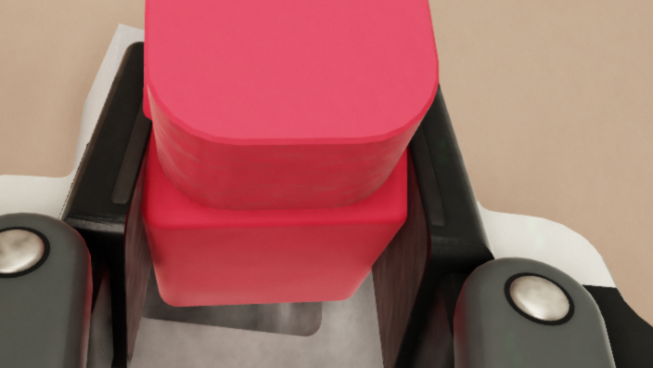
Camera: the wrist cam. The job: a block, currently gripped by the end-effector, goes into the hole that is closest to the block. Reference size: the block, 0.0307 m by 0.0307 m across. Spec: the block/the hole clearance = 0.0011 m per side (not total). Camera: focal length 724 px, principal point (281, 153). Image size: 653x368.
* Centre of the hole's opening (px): (236, 228)
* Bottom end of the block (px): (256, 209)
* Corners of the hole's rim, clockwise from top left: (152, 119), (326, 156), (321, 338), (127, 316)
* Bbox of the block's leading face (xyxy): [158, 122, 358, 308]
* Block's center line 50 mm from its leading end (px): (286, 42)
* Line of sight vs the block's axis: 19°
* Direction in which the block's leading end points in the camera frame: [-0.09, 0.40, 0.91]
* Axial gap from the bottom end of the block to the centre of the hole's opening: 7.3 mm
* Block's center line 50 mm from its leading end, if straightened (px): (436, 82)
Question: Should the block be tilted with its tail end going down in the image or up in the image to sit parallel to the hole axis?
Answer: Down
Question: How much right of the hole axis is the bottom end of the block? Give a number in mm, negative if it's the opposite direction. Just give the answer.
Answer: 0.6
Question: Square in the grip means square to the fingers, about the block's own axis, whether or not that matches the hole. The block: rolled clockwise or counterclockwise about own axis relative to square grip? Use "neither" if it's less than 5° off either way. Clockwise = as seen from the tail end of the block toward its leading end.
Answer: Counterclockwise
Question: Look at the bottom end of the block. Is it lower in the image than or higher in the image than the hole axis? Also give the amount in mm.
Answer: Higher, 1.5 mm
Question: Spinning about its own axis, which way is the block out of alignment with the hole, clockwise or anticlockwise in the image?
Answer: It's out anticlockwise.
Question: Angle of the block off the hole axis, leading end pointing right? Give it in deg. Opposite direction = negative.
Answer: 18
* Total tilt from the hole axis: 19°
